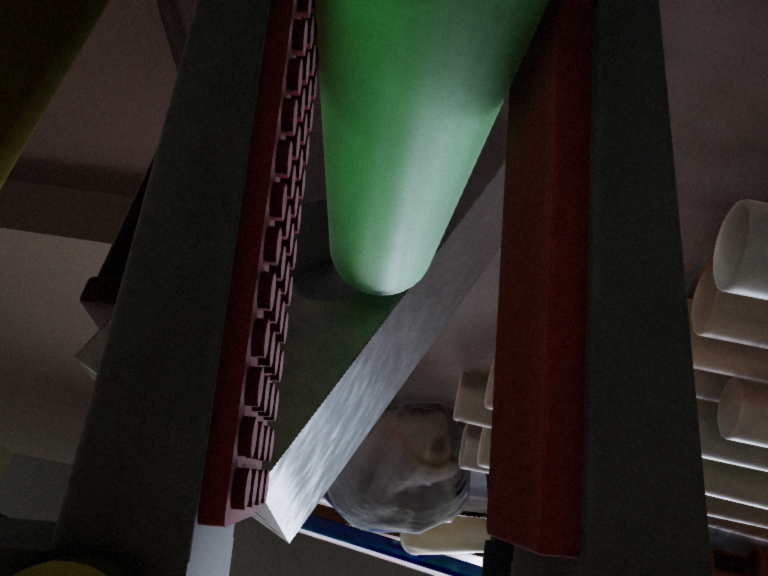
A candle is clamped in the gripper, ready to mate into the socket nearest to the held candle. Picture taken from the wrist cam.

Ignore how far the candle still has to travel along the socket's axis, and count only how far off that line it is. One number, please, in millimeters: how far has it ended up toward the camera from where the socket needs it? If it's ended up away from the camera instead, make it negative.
+2.7 mm

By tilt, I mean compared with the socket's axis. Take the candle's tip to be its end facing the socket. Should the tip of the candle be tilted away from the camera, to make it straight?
No

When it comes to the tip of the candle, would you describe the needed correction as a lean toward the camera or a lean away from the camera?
Toward

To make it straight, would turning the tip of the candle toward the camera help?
Yes

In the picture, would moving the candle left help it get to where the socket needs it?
Yes

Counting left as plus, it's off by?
-12.2 mm

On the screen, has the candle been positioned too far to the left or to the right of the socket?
It has been positioned too far to the right.

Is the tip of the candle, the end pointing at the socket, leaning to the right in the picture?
No

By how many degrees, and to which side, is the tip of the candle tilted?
2.0° to the left
